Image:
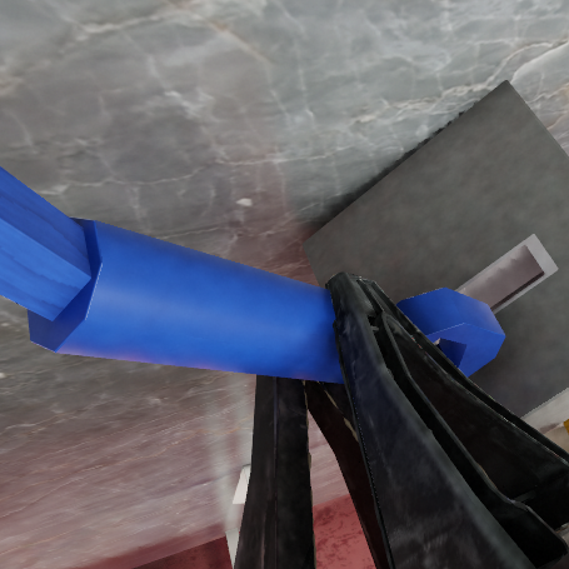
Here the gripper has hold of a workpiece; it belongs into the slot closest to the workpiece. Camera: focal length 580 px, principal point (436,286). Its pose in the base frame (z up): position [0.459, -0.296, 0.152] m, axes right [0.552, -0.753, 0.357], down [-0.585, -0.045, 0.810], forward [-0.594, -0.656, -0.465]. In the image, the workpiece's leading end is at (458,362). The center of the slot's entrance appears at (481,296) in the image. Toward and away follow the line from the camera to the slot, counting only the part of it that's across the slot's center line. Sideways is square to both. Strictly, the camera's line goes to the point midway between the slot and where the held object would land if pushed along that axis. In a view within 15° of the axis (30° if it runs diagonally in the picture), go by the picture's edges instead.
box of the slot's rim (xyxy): [422, 244, 545, 348]
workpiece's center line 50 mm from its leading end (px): (355,341)
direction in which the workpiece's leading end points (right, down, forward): [0.53, 0.21, 0.82]
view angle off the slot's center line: 28 deg
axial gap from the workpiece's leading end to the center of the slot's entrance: 6 mm
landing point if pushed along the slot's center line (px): (465,365)
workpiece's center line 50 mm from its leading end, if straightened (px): (371,326)
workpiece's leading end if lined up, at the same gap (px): (474,292)
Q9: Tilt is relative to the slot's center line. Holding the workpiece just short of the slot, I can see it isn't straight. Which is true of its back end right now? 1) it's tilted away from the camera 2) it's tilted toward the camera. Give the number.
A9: 1
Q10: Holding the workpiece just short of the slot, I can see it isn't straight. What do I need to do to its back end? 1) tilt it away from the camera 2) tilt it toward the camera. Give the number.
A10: 2
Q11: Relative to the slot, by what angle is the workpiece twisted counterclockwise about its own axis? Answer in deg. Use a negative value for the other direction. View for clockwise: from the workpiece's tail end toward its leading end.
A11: -1
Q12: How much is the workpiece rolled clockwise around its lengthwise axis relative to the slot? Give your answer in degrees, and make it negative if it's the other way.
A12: 1
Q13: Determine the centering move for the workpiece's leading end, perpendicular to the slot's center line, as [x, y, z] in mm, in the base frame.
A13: [13.4, -6.1, -18.0]
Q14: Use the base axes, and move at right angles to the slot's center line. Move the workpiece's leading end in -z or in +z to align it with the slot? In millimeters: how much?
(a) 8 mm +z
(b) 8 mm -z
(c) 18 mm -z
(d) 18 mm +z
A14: c
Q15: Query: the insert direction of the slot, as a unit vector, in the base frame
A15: [-0.42, -0.91, 0.00]
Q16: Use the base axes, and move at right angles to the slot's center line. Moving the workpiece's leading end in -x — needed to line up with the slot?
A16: no
